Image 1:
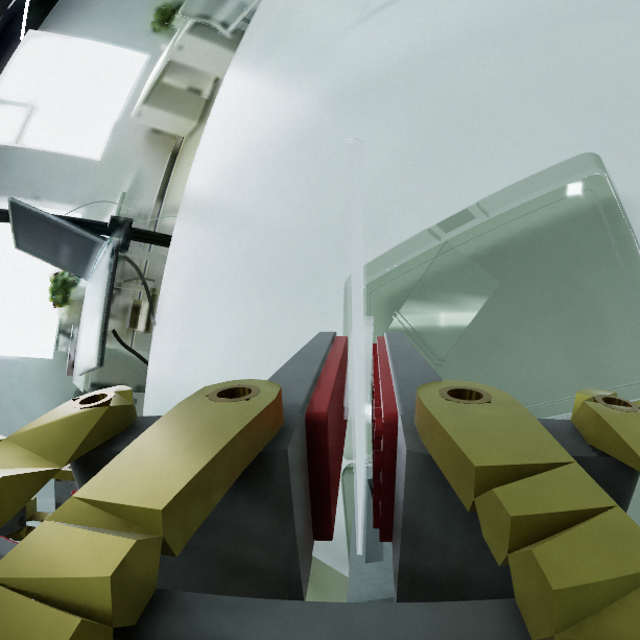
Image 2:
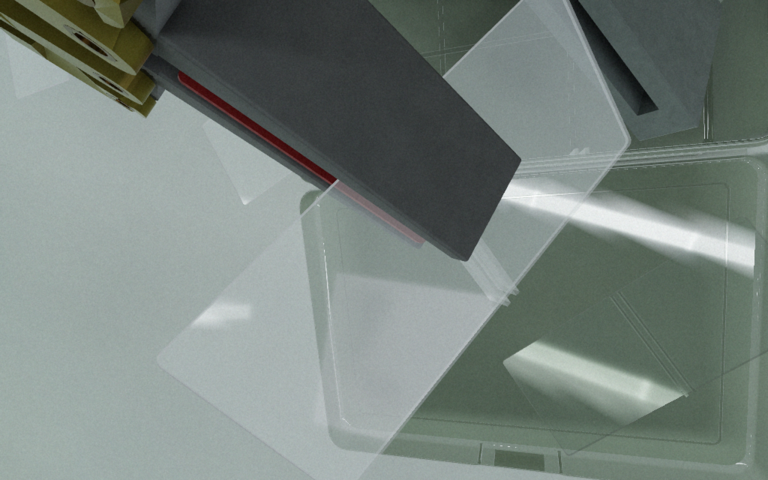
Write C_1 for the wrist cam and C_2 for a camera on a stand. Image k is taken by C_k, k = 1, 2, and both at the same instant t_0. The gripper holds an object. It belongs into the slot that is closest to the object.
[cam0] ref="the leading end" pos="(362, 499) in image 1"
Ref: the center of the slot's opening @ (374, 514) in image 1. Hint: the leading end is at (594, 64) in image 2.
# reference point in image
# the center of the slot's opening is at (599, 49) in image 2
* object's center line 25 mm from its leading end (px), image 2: (534, 130)

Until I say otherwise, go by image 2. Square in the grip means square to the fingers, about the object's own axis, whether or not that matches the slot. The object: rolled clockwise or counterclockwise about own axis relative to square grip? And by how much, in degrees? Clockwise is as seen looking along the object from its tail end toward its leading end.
1° clockwise
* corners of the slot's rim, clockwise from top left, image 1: (367, 479), (381, 476), (383, 560), (365, 563)
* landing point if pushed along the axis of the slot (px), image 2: (603, 37)
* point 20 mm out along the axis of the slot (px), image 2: (580, 109)

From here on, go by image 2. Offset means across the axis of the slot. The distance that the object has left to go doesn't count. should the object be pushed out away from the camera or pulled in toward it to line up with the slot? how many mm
pushed out away from the camera, 3.6 mm

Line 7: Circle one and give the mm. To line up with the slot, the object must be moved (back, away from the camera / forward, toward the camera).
Back, away from the camera, 3.6 mm
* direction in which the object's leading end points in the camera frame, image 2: [0.66, -0.71, 0.25]

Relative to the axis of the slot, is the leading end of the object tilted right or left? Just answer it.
right

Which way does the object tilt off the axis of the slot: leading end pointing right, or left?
right
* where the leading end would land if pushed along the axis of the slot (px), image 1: (367, 519)

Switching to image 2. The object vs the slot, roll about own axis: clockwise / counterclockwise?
clockwise

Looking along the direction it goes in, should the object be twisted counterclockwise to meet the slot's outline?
Yes.
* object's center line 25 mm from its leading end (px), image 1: (361, 445)
